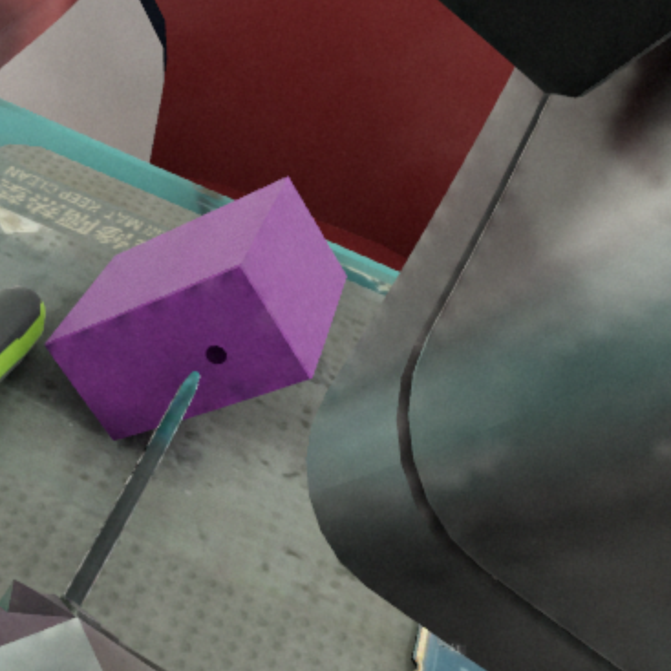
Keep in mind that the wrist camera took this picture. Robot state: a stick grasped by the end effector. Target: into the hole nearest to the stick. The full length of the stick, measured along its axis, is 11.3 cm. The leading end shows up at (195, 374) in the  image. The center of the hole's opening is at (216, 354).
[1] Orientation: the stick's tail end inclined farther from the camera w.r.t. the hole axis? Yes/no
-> Yes
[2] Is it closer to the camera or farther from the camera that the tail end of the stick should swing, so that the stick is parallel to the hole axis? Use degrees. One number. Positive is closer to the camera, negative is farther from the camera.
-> +10
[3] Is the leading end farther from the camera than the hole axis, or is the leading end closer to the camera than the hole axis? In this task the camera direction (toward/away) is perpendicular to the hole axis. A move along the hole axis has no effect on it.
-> Farther
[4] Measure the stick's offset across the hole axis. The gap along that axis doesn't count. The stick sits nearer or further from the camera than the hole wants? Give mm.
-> Further, 2.1 mm.
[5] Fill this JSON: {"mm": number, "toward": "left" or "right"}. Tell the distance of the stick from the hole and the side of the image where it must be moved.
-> {"mm": 1.9, "toward": "right"}
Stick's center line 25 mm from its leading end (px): (149, 460)
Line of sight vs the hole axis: 39 degrees
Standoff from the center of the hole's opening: 6.5 mm
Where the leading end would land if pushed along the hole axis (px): (204, 357)
